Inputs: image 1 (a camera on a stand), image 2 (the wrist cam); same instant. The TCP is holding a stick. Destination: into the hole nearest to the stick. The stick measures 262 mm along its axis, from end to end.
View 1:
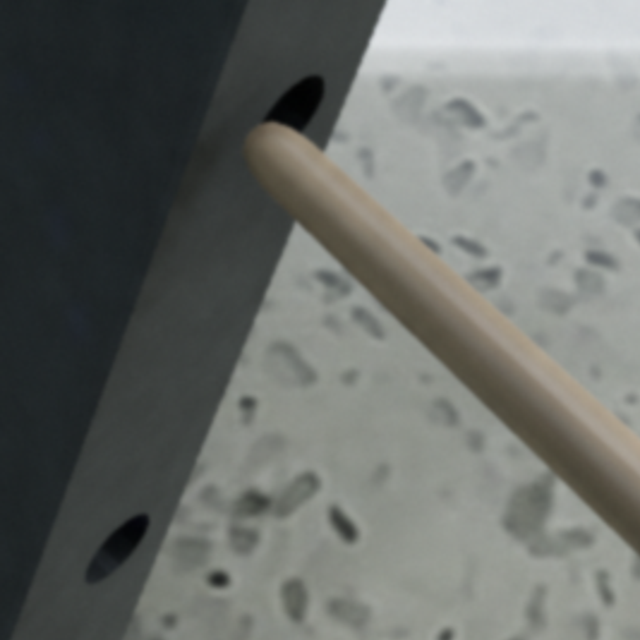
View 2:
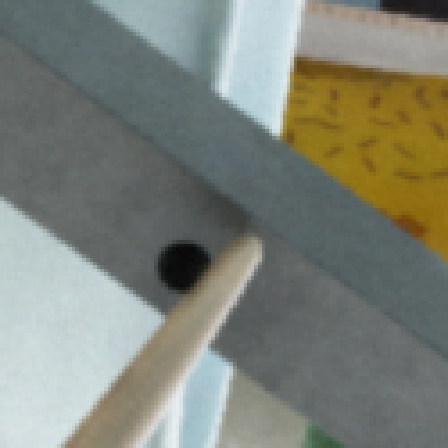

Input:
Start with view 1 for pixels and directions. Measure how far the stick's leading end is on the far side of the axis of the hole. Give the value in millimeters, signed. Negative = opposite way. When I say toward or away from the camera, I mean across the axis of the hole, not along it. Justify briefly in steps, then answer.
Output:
View 1: leading end at [253, 133], hole at [289, 117]
View 2: leading end at [249, 245], hole at [185, 267]
Let g be the gap along the axis, d the offset away from view 1's camera, and s the offset downward in view 1
s ≈ 2.0 mm
In view 1 it looks -1.0 mm out along the axis: 0.94 g + 0.35 d = -1.0
In view 2 it looks 5.7 mm across the axis (right is positive): -0.85 d - 0.53 s = 5.7
Solving: g = 1.9 mm, d = -8.0 mm
Answer: -8.0

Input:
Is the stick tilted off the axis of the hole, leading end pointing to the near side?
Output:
yes

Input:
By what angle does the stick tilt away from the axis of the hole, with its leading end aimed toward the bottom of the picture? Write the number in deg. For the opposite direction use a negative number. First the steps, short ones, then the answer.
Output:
Leading end at [253, 133]
20 mm back along its center line: [515, 379]
If it were straight, that would be at [526, 357]
The difference has a component of 23.8 px toward the bottom of the picture
At about 18.77 px/mm, that's 23.8 / 18.77 = 1.3 mm
Its rear end leans asin(1.3 / 20) = 4° that way, so its leading end points toward the top of the picture
Answer: -4
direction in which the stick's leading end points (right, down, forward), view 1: [-0.73, -0.66, 0.18]
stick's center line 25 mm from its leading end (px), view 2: [199, 315]
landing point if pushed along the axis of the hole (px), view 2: [251, 239]
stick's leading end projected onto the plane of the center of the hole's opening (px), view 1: [227, 112]

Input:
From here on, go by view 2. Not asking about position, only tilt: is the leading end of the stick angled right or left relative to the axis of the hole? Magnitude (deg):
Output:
6 degrees right

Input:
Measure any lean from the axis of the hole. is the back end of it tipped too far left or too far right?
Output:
left
